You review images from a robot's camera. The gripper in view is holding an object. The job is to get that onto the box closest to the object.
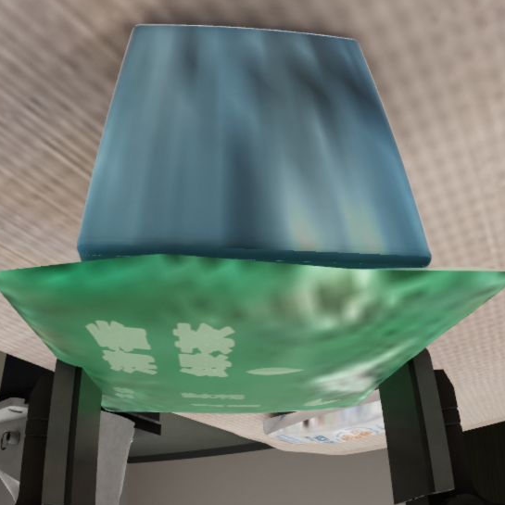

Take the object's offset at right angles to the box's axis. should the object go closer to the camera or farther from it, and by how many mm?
farther from the camera, 5.0 mm
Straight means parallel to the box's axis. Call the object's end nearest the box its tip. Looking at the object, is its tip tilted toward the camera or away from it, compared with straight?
toward
